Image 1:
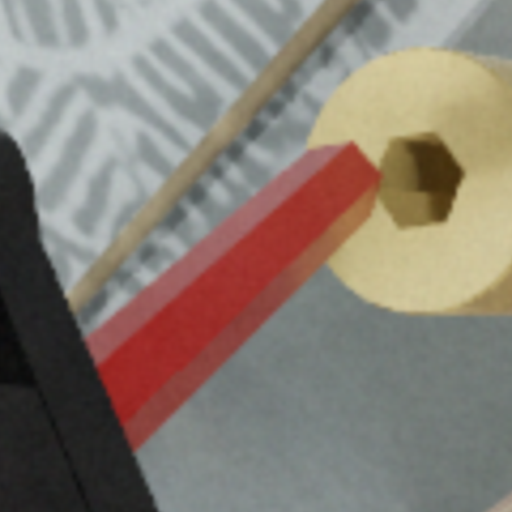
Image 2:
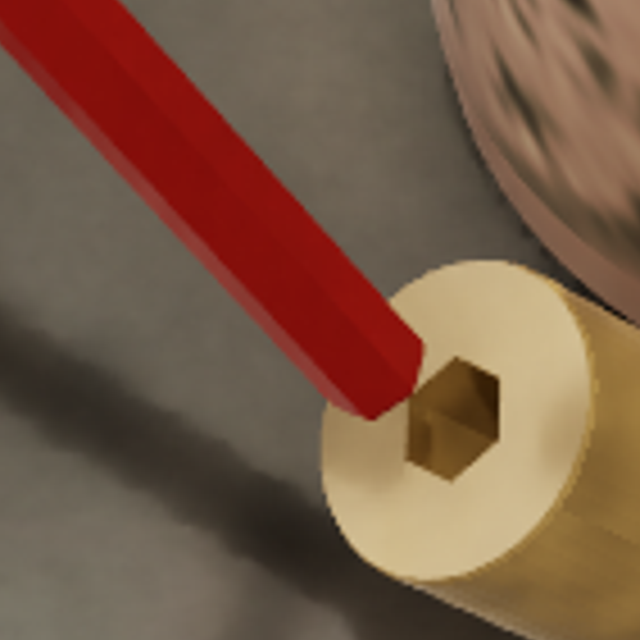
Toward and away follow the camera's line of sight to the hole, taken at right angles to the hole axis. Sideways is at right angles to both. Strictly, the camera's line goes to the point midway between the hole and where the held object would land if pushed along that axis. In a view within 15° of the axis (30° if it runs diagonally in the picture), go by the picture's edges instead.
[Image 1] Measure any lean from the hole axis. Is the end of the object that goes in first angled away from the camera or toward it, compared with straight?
away
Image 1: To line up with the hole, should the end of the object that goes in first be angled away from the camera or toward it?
toward
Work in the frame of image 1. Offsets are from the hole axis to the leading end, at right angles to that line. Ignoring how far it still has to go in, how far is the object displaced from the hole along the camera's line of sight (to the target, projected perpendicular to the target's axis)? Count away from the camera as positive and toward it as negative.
+2 mm
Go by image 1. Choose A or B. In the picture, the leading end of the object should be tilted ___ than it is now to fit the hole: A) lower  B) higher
A
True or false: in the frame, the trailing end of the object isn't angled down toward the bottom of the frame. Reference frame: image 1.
False
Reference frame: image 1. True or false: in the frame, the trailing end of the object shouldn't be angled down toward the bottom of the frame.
True
